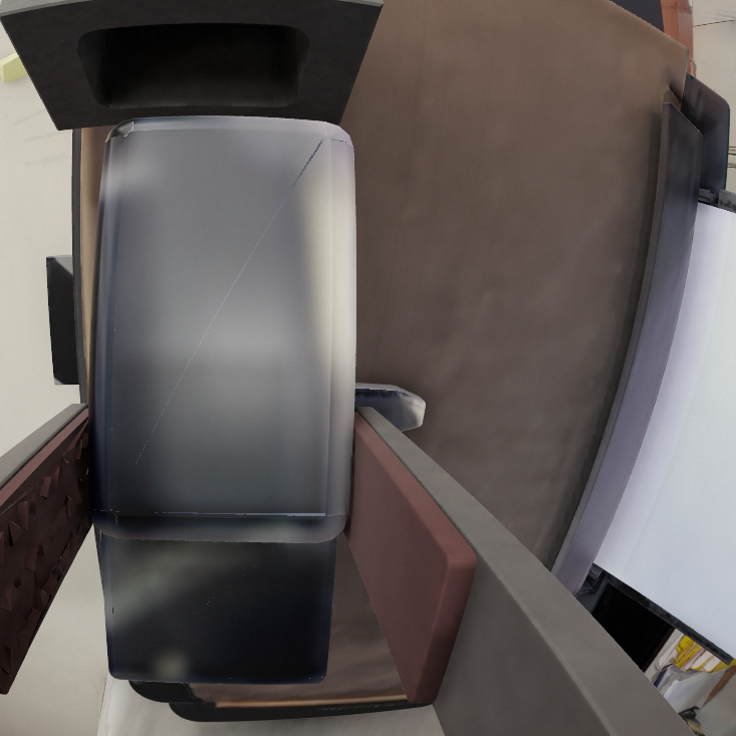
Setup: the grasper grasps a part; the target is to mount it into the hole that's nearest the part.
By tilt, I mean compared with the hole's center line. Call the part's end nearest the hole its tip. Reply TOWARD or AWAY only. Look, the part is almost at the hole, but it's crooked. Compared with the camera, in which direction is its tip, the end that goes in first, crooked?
TOWARD

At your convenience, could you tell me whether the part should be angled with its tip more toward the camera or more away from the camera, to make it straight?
Away

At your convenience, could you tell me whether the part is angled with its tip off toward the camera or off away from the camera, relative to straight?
Toward

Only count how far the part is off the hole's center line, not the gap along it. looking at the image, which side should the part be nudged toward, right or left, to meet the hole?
left

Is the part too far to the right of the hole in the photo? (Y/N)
Y

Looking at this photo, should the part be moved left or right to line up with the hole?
It should be moved left.
